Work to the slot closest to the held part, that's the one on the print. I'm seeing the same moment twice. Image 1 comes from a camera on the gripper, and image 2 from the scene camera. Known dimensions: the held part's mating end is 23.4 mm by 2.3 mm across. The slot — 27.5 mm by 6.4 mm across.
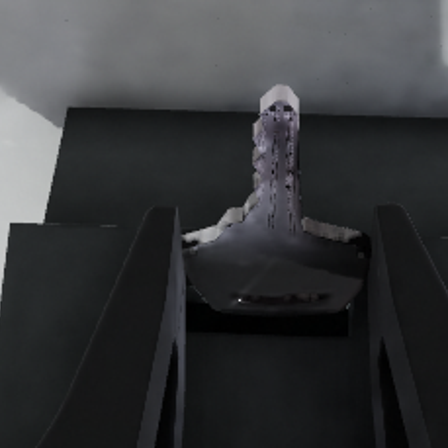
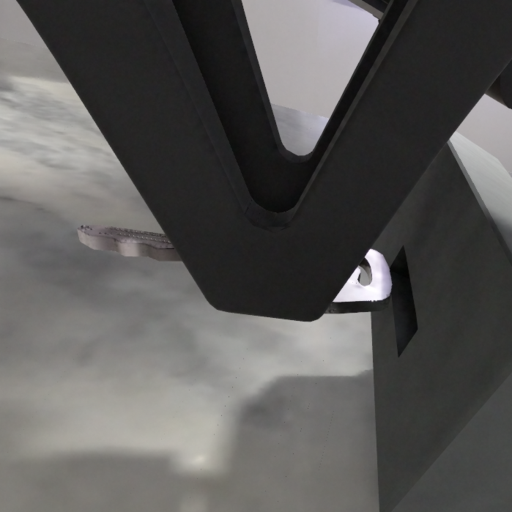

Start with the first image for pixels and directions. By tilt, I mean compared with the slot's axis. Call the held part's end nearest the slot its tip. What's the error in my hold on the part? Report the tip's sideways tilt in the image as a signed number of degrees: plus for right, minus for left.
-2°

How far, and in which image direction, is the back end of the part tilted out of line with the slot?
2° to the right

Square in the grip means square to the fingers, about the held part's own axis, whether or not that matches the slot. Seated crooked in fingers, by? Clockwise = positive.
+2°

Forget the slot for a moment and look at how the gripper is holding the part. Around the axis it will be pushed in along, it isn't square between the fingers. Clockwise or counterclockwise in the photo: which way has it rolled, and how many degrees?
clockwise, 2 degrees

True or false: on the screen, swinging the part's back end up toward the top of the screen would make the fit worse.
True

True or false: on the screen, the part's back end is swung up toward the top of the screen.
True

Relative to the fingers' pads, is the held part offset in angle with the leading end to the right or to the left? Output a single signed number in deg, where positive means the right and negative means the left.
-1
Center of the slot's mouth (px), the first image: (253, 311)
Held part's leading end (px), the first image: (275, 309)
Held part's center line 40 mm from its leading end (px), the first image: (280, 130)
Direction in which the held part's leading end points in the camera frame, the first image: [0.02, 0.57, 0.82]
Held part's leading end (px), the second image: (390, 281)
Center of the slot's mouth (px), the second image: (401, 294)
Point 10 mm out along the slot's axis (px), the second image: (347, 271)
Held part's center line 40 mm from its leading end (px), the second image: (126, 239)
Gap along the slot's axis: 1.8 mm
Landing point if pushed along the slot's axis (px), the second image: (400, 285)
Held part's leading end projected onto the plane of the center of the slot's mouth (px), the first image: (276, 312)

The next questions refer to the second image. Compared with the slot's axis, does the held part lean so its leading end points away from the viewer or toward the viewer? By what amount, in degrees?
Toward, 9°

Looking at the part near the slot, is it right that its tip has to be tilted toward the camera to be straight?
No
